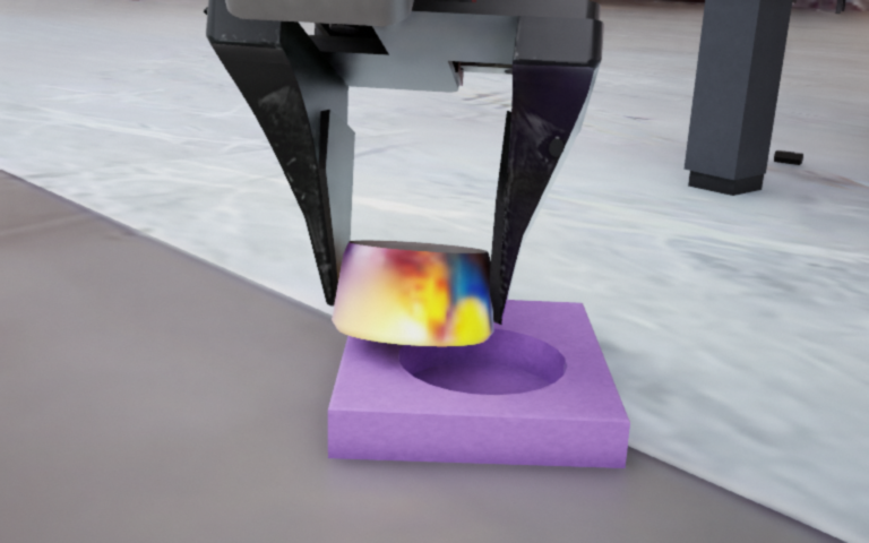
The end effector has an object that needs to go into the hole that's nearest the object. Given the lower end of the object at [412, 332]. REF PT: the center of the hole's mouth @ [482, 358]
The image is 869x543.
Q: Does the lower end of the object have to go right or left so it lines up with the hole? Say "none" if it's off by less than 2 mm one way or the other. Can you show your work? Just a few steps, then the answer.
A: Lower end at [412, 332], hole at [482, 358]
Gap along the axis ≈ 7.4 mm
Pushed straight in, it lands at [411, 352]
Its miss has a component of 70.8 px left
Scale that way ≈ 2.88 px/mm
Offset = 70.8 / 2.88 = 24.6 mm
Answer: right

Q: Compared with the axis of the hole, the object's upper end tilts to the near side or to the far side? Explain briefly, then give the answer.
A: If it were straight, the object would be seen about 68° from end-on
It's seen about 81° from end-on
Its upper end leans 81 - 68 = 13° to the far side, so its lower end points to the near side
Answer: far side

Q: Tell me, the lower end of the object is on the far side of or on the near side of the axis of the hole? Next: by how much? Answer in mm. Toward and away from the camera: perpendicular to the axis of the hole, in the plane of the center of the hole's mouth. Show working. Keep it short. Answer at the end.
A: Lower end at [412, 332], hole at [482, 358]
Gap along the axis ≈ 7.4 mm
Pushed straight in, it lands at [411, 352]
Its miss has a component of 2.3 px to the far side
Scale that way ≈ 1.14 px/mm
Offset = 2.3 / 1.14 = 2.0 mm
Answer: far side, 2.0 mm

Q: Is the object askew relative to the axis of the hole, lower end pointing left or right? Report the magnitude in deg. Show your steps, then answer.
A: Lower end at [412, 332]
30 mm back along its center line: [418, 246]
If it were straight, that would be at [415, 249]
The difference has a component of 2.3 px right
At about 2.94 px/mm, that's 2.3 / 2.94 = 0.8 mm
Its upper end leans asin(0.8 / 30) = 2° that way, so its lower end points left
Answer: left, 2°
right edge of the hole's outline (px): [566, 362]
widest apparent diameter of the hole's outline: 169 px
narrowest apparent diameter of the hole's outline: 67 px
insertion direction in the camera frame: [-0.04, 0.95, 0.31]
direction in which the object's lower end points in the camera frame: [-0.07, 0.99, 0.09]
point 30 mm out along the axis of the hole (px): [487, 275]
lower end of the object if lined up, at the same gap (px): [483, 338]
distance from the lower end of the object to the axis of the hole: 24.6 mm
